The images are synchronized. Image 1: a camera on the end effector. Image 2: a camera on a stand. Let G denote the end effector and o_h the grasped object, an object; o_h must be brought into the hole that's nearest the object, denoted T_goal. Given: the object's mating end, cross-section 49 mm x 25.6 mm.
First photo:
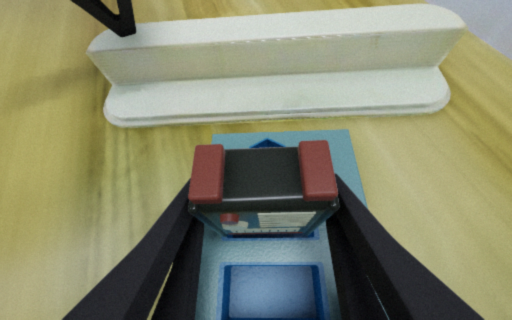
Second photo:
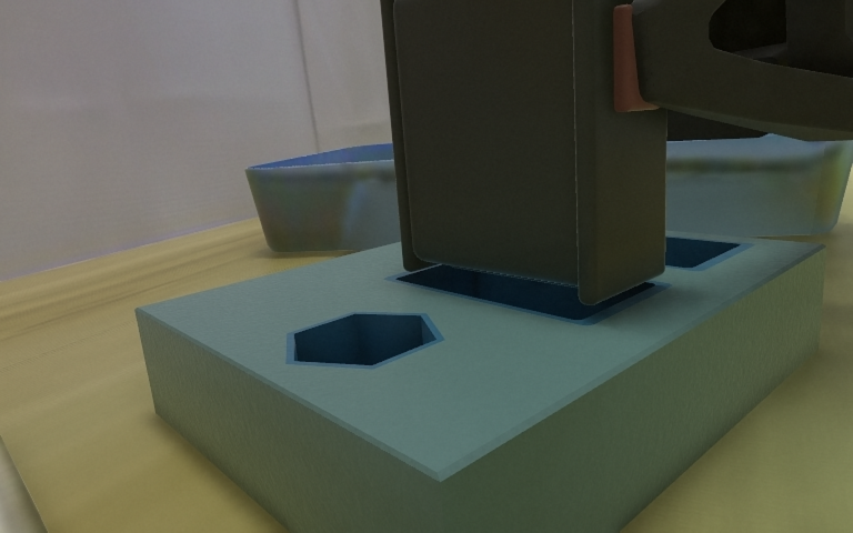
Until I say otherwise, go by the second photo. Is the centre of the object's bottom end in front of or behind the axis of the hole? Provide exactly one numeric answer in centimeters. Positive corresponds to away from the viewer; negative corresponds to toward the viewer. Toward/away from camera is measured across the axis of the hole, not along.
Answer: -0.17

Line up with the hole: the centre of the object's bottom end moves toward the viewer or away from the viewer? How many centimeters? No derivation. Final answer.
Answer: 0.17 cm away

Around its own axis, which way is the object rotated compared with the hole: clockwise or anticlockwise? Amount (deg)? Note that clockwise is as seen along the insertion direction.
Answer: 1 deg anticlockwise

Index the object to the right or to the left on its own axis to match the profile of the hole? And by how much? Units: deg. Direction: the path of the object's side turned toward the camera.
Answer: 1 deg left
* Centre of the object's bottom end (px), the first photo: [264, 213]
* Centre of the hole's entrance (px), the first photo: [269, 214]
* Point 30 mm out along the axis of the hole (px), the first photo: [268, 198]
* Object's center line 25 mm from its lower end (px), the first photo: [263, 201]
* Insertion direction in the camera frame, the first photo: [0.06, 0.47, 0.88]
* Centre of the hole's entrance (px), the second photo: [515, 281]
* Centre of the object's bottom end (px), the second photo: [524, 278]
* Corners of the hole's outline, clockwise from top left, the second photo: [393, 279], [473, 255], [658, 284], [579, 321]
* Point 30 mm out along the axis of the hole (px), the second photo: [508, 136]
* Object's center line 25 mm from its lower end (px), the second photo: [519, 156]
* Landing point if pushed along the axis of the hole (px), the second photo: [524, 283]
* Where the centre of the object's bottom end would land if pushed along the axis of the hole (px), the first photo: [264, 214]

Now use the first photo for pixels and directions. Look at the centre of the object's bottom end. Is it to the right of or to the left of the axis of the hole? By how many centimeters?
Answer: 0.26 cm left

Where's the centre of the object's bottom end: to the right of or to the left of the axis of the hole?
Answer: Left
